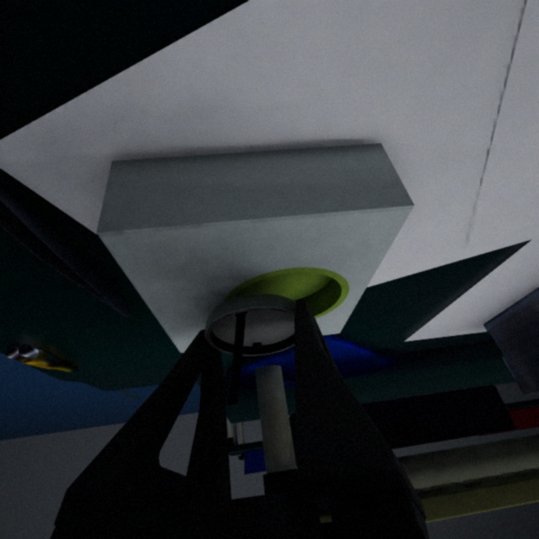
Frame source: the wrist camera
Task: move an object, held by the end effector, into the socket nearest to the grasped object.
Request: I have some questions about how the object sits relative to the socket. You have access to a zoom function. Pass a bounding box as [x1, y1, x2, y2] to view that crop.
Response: [40, 140, 360, 460]
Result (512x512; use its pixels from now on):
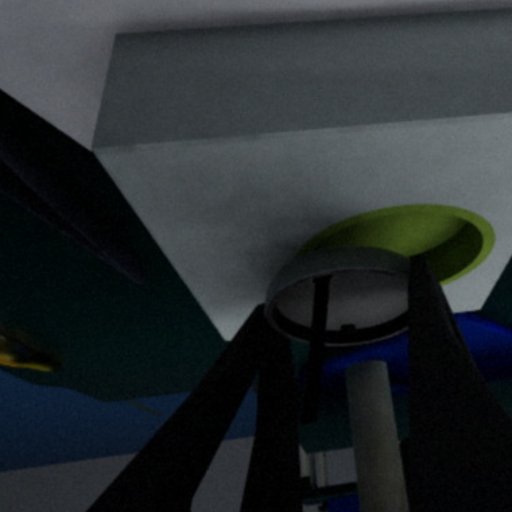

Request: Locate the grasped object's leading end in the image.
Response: (346, 285)

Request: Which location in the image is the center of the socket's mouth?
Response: (395, 260)

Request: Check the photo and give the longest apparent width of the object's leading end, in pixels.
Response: 153

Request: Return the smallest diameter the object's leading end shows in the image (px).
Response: 78

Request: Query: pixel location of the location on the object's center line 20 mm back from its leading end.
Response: (351, 348)

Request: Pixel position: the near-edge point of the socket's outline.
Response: (392, 213)

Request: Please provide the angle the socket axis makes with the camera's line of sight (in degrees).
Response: 64.2

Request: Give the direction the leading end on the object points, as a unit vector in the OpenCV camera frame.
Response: [-0.09, -0.77, 0.63]

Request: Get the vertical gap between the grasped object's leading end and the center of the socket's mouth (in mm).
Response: 4.6

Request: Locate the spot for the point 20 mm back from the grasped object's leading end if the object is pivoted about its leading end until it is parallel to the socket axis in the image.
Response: (354, 350)

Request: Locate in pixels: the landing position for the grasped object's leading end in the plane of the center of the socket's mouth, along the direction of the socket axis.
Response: (345, 271)

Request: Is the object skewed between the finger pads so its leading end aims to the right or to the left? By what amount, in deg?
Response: 0.1° right

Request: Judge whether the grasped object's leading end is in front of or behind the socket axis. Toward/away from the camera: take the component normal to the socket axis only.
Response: Behind

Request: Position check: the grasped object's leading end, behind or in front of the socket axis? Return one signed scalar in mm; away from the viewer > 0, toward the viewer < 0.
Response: 2.5

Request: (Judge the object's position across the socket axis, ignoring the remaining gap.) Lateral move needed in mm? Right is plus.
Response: 15.6 mm

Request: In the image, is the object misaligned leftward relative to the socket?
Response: Yes

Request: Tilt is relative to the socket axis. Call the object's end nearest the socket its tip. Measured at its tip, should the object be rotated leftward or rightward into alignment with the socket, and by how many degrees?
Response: Leftward, 2.2°

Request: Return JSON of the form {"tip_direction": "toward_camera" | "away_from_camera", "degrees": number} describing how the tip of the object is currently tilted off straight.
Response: {"tip_direction": "away_from_camera", "degrees": 6.4}

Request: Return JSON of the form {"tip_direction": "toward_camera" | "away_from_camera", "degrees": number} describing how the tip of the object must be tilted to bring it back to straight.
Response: {"tip_direction": "toward_camera", "degrees": 6.4}
